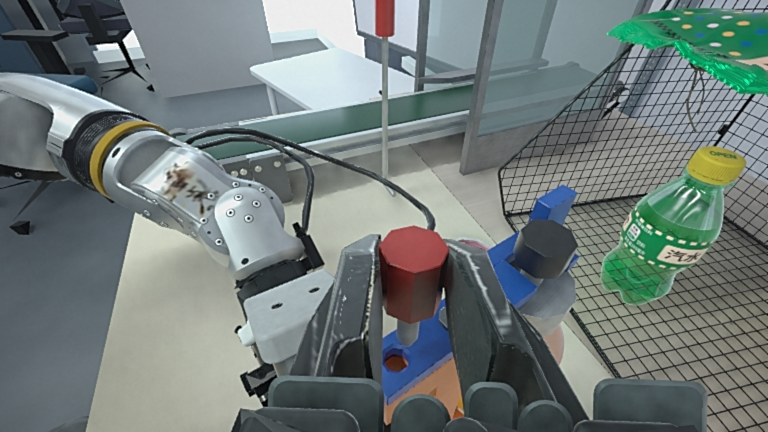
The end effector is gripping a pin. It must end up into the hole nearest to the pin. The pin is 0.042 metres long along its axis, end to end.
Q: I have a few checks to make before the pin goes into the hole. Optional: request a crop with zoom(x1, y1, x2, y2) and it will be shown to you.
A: zoom(330, 260, 470, 400)
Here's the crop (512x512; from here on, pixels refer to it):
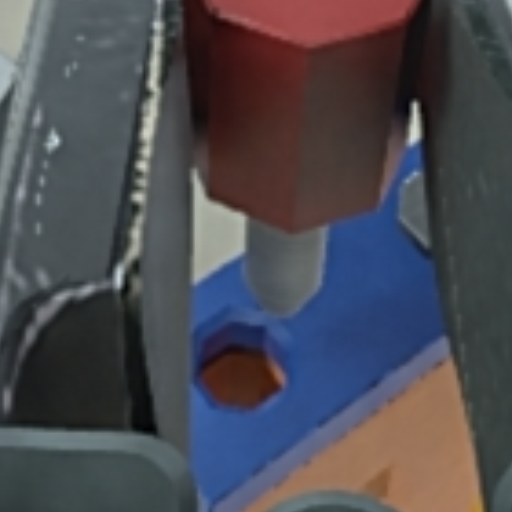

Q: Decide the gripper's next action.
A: Swing the pin's rear end 5.1° nearer to the camera, pivoting on its leading end. Shift the pin 3.1 mm to the left and 2.3 mm nearer to the camera. Then guide it straight in.
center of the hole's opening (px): [242, 359]
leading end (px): [280, 298]
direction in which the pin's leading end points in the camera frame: [-0.01, 0.80, 0.60]
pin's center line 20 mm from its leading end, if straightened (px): [290, 171]
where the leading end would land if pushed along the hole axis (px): [276, 339]
